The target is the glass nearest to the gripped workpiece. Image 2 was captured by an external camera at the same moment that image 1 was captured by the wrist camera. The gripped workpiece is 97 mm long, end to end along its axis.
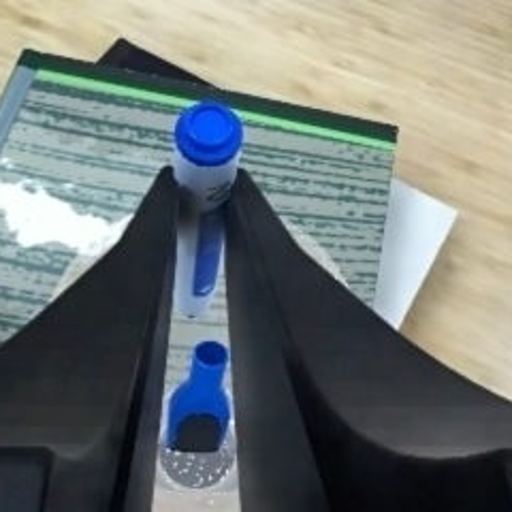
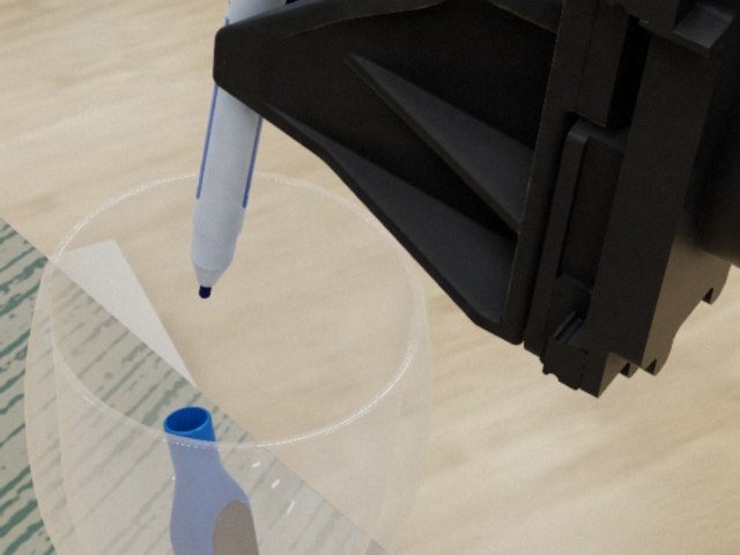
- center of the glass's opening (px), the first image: [204, 334]
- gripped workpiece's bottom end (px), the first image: [191, 314]
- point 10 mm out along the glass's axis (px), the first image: [205, 319]
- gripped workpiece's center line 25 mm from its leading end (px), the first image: [194, 281]
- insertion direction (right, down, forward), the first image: [-0.07, 0.54, 0.84]
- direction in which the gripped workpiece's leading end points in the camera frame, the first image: [-0.09, 0.44, 0.89]
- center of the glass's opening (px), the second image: [233, 301]
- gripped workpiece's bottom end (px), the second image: [204, 296]
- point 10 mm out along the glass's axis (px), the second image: [234, 267]
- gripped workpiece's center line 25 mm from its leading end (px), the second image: [219, 213]
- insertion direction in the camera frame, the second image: [-0.07, 0.69, 0.72]
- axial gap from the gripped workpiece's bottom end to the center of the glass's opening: 1.2 mm
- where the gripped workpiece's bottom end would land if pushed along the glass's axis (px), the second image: [204, 300]
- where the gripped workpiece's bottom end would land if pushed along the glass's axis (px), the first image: [191, 315]
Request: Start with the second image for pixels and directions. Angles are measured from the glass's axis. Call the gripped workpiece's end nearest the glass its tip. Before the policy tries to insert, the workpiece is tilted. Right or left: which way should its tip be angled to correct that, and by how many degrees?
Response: Right, 5.7 degrees
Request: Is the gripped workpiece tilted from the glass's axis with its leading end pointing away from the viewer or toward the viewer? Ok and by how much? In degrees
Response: away, 2.5°
